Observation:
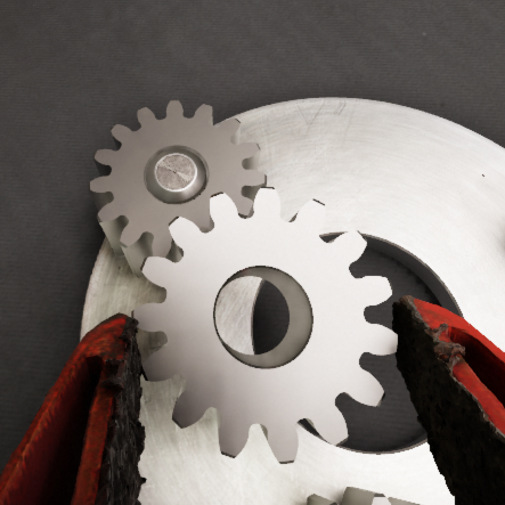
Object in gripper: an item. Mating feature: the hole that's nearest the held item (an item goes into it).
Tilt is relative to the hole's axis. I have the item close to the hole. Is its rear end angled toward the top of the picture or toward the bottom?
Bottom

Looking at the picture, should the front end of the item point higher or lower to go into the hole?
lower

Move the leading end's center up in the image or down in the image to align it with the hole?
up

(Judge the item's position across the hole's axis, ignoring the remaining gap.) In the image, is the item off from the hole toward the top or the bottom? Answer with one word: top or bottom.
bottom
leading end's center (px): [251, 314]
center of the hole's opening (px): [358, 332]
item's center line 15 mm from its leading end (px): [257, 315]
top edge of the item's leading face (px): [244, 210]
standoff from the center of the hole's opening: 2.72 cm
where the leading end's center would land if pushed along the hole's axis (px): [245, 338]
